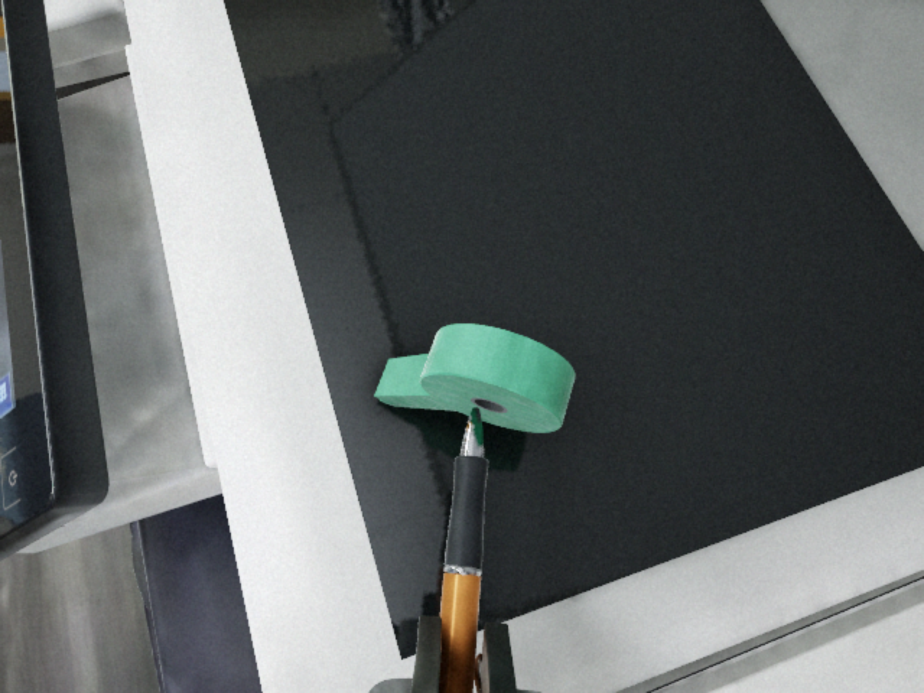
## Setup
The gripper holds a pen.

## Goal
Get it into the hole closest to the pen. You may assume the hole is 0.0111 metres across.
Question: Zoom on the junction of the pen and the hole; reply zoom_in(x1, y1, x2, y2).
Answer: zoom_in(400, 360, 550, 510)
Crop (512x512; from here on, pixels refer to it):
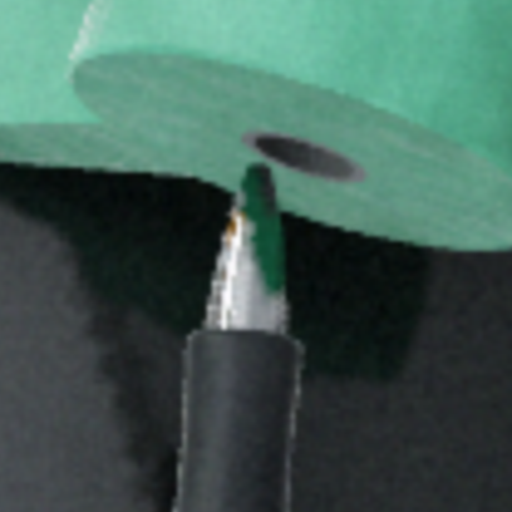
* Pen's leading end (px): (259, 166)
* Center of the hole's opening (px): (304, 157)
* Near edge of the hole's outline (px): (308, 143)
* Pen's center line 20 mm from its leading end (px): (243, 357)
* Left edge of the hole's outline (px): (253, 140)
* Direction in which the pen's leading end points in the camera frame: [0.09, -0.93, 0.36]
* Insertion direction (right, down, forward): [0.31, -0.89, 0.33]
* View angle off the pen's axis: 75 degrees
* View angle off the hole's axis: 75 degrees
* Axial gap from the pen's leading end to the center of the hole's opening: 2 mm
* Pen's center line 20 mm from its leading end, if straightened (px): (199, 349)
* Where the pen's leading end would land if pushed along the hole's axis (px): (266, 145)
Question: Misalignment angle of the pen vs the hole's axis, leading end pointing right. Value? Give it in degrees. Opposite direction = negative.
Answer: -13
